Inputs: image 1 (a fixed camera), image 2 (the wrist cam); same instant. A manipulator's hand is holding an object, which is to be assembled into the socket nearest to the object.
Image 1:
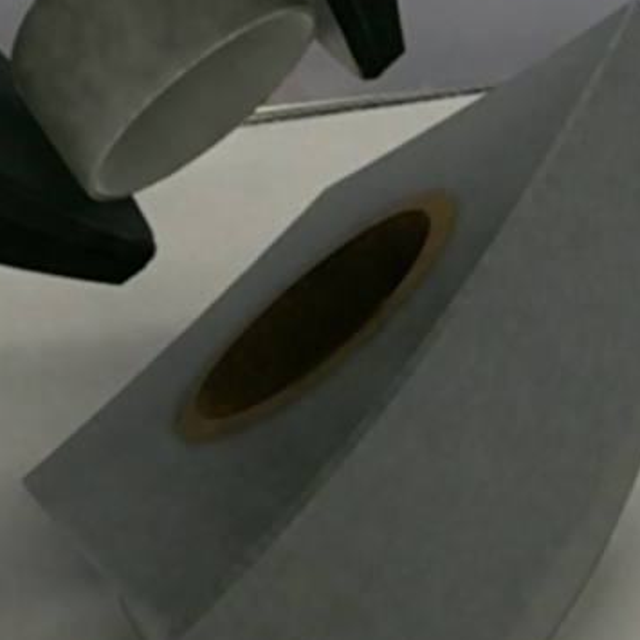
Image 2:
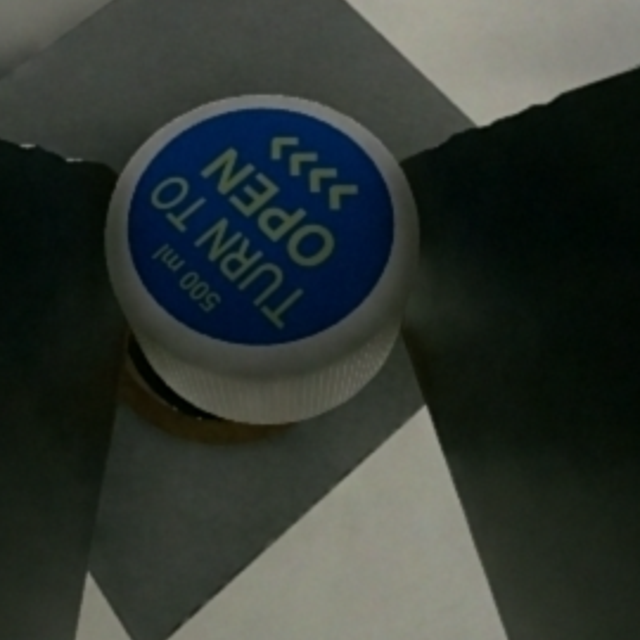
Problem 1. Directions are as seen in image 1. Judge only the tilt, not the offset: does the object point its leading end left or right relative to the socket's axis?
left

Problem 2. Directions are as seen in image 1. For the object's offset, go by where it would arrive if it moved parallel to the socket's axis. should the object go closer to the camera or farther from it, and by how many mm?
farther from the camera, 4 mm

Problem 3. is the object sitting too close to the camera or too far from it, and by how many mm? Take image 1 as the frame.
too close to the camera, 4 mm

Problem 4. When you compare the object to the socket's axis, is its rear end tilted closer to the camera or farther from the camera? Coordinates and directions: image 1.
farther

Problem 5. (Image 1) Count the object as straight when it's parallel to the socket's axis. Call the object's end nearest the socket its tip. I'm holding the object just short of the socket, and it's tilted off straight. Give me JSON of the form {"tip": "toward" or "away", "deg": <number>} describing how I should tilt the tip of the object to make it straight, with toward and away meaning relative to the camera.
{"tip": "away", "deg": 12}

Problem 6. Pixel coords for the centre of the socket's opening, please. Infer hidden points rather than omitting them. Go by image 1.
[309, 310]

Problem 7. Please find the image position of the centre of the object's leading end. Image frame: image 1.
[209, 109]

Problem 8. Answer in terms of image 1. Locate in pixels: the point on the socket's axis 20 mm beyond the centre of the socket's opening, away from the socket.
[190, 174]

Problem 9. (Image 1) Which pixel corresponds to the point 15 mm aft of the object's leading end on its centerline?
[125, 7]

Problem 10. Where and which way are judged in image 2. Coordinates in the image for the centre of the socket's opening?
[223, 295]

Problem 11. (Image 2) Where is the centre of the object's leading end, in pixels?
[264, 282]

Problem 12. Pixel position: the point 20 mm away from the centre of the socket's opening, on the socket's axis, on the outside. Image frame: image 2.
[209, 266]

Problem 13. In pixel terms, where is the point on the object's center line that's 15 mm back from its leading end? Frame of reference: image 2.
[259, 219]

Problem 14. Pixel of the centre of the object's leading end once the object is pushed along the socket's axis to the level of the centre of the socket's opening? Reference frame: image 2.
[269, 314]

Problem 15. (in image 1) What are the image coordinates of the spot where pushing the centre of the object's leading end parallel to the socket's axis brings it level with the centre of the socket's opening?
[357, 280]

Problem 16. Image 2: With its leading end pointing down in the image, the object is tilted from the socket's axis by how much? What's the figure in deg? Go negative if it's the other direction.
13

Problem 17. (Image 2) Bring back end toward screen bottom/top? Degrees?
Toward screen bottom, 13°
